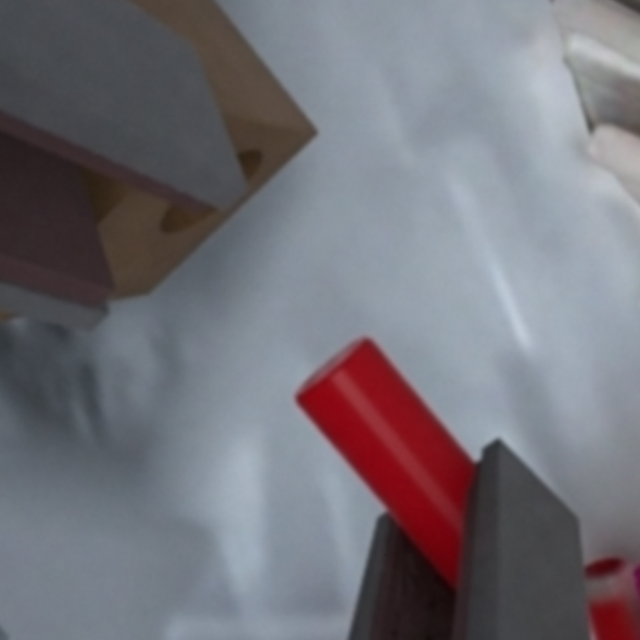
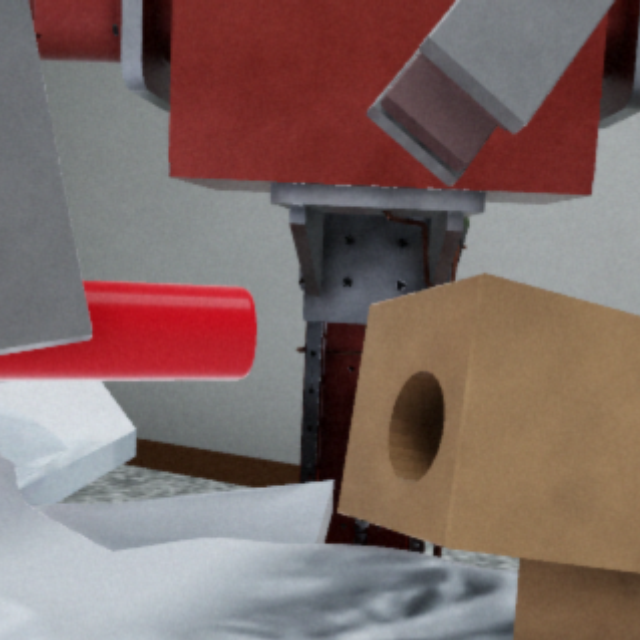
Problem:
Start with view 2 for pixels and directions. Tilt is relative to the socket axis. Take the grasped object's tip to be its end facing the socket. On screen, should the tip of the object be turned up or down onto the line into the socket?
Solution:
down
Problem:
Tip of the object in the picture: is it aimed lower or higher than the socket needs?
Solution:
higher
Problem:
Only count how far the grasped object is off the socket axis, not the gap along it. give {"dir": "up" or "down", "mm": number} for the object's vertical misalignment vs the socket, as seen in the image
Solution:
{"dir": "up", "mm": 10}
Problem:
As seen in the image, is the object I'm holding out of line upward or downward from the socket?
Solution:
upward
